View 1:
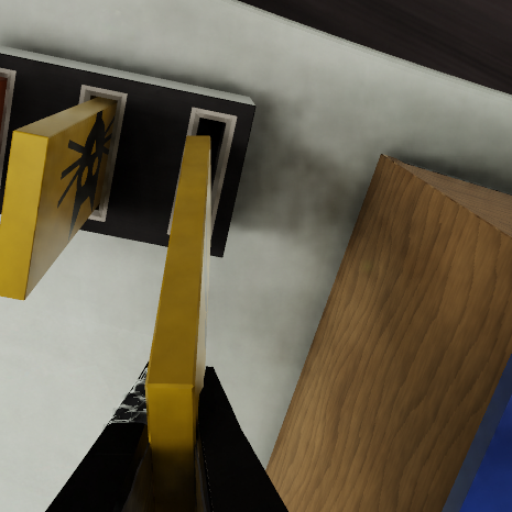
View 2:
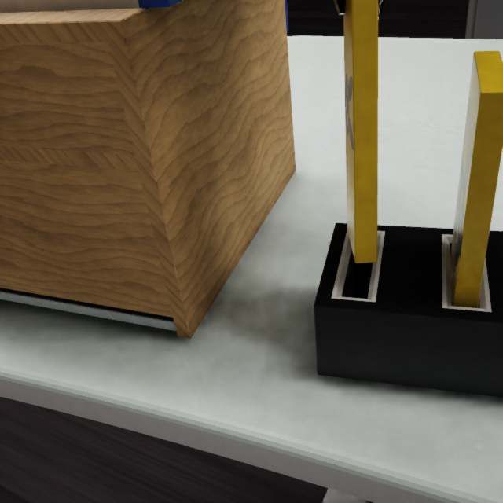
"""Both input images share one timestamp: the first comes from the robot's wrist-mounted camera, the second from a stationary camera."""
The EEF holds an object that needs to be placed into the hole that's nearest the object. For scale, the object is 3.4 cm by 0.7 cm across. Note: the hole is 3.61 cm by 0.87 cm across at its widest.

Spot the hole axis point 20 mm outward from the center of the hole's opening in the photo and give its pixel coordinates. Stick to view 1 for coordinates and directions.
(199, 192)

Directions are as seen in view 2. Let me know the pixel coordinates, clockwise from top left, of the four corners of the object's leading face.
(347, 228), (366, 228), (377, 262), (355, 263)

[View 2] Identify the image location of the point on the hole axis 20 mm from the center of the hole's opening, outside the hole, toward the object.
(360, 212)

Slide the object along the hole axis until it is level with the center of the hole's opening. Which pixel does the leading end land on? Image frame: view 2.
(360, 259)

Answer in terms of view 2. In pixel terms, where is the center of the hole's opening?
(360, 262)

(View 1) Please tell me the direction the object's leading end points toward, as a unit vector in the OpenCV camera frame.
[0.02, -0.41, 0.91]

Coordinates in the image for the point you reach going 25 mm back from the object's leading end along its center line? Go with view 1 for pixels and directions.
(195, 231)

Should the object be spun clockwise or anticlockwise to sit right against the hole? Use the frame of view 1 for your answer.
clockwise

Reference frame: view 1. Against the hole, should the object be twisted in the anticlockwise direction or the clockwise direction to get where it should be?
clockwise

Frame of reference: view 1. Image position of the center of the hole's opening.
(201, 176)

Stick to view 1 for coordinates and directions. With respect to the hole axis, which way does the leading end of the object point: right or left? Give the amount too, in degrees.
right, 1 degree

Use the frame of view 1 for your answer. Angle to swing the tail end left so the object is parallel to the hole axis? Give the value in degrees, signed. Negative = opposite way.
-1

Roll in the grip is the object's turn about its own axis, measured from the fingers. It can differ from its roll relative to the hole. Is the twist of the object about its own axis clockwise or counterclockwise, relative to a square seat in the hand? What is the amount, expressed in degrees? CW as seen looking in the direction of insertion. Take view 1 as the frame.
0 degrees

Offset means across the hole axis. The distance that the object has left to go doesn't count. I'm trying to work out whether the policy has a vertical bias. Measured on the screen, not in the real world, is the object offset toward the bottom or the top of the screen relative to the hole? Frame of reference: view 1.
Bottom

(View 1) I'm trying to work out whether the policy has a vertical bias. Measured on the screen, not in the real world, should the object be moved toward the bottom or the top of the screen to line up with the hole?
Top

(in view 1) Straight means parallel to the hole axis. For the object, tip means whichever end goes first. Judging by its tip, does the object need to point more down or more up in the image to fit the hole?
down

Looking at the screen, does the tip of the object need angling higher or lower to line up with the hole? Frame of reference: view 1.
Lower

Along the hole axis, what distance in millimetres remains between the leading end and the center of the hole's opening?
6.1 mm

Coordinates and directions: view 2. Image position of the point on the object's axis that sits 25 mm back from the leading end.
(360, 173)

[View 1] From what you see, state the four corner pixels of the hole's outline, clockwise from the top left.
(196, 114), (230, 121), (205, 236), (173, 230)

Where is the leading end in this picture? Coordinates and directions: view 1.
(199, 187)

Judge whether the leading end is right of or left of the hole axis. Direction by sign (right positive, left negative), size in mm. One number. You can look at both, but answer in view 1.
-0.5

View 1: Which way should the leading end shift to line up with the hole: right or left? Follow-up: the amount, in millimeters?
right, 0.5 mm

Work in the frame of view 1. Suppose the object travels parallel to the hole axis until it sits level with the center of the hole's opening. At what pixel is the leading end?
(199, 182)

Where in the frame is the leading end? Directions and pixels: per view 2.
(361, 244)

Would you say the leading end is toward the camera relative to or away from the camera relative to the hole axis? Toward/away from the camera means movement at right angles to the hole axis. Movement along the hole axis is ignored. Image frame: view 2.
away
